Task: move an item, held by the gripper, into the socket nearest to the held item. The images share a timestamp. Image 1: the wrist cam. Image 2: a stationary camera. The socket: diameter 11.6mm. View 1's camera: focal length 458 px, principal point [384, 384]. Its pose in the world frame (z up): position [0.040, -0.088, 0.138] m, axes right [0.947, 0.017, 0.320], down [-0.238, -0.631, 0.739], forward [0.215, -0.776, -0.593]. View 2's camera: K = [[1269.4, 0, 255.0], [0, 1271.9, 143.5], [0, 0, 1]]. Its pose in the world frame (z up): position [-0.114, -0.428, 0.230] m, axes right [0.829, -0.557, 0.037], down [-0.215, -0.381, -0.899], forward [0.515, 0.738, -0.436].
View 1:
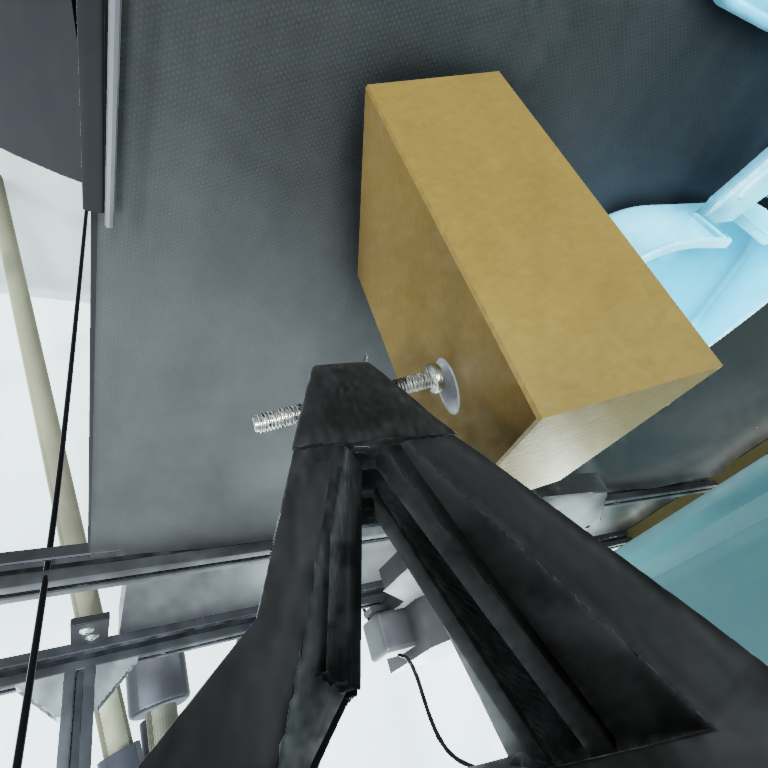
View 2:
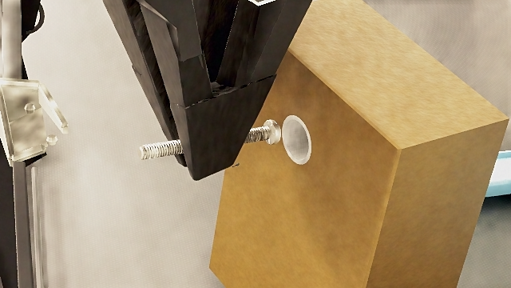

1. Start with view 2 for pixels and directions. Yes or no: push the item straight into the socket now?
No. Swing the item's rear end 5° toward the bottom of the picture, pivoting on its leading end. Shift the item 3.7 mm toward the bottom of the picture and 4.5 mm toward the viewer. Then slide it straight in.
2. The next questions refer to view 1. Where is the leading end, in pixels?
[441, 376]
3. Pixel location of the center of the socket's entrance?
[446, 386]
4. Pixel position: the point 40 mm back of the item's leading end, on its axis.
[266, 421]
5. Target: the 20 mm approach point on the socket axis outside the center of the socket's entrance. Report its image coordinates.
[367, 406]
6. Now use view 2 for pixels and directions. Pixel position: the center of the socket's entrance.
[296, 139]
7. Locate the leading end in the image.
[277, 131]
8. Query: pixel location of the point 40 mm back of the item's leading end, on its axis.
[148, 151]
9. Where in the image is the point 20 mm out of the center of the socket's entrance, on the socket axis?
[236, 155]
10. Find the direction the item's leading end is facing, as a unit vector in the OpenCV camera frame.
[0.86, -0.14, 0.49]
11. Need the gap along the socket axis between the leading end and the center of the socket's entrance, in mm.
2.6 mm
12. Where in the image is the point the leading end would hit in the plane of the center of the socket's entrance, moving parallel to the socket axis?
[284, 129]
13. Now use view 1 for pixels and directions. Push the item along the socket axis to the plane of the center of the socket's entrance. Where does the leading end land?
[451, 373]
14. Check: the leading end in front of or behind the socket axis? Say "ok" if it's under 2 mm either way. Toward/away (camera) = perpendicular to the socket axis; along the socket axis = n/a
in front
